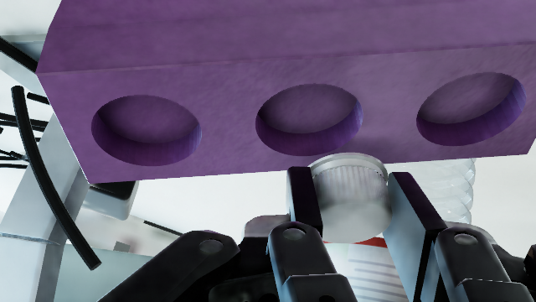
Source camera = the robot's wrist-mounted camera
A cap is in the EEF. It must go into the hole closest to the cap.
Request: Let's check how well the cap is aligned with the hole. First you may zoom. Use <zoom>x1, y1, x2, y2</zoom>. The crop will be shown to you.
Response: <zoom>160, 0, 450, 290</zoom>
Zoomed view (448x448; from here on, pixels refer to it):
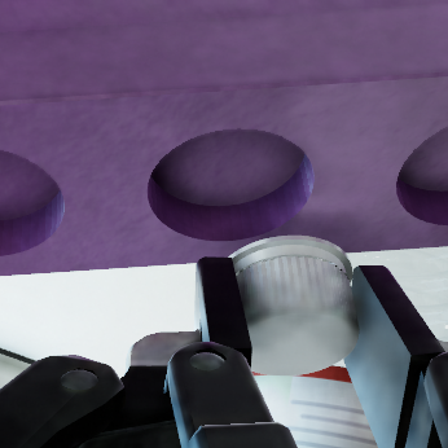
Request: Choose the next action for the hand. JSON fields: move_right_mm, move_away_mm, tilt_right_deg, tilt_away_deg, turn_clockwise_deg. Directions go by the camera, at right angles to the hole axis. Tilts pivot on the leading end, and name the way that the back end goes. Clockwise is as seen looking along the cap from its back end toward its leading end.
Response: {"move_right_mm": -7.7, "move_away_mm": -15.0, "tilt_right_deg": 1, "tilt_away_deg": 0, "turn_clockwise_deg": 0}
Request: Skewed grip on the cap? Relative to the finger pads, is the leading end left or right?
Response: left
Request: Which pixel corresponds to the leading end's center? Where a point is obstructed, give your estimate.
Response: (283, 275)
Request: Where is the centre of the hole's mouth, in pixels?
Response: (230, 189)
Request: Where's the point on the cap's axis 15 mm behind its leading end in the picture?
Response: (292, 339)
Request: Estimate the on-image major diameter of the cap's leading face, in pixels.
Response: 137 px
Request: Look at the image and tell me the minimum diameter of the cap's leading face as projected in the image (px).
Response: 78 px
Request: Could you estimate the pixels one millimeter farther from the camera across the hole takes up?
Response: 3.4
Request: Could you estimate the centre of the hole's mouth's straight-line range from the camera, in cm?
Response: 17.2 cm
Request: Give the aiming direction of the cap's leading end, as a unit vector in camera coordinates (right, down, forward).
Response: [-0.03, -0.78, 0.62]
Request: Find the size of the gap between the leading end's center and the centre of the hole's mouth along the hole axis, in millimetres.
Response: 11.8 mm
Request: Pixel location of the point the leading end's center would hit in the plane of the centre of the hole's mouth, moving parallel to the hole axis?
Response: (275, 229)
